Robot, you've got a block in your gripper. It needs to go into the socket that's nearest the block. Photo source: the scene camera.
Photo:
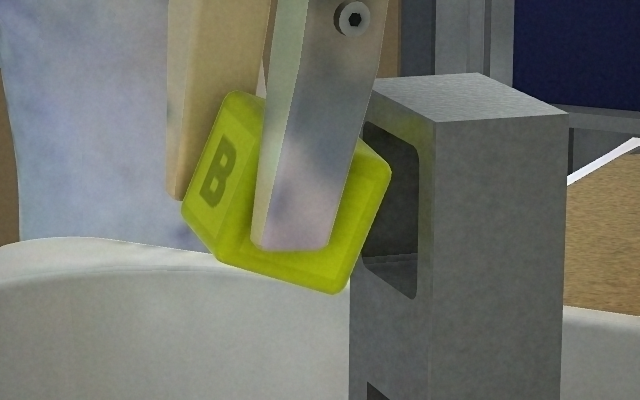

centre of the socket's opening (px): [389, 208]
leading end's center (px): [347, 211]
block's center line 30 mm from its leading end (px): [236, 177]
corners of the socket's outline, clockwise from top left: [362, 118], [419, 149], [416, 303], [360, 264]
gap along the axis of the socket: 10.6 mm
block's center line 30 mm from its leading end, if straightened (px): [227, 220]
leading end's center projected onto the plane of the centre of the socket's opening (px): [389, 208]
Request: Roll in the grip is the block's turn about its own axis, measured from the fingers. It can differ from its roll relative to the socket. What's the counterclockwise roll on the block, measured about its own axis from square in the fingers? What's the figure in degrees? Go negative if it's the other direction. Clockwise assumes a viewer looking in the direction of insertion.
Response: -6
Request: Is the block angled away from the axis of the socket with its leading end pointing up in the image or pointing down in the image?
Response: down
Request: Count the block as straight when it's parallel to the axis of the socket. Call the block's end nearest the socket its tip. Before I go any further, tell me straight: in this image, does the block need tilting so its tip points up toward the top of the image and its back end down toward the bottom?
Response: Yes
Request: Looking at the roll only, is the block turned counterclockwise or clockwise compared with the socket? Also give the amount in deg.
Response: clockwise, 6°
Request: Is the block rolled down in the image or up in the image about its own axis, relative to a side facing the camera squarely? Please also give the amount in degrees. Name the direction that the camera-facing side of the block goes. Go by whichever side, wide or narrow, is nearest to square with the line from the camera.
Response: down, 13°
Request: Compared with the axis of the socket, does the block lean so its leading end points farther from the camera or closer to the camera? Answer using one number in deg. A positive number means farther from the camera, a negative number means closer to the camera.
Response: 7
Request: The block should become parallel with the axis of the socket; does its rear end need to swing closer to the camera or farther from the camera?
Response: farther
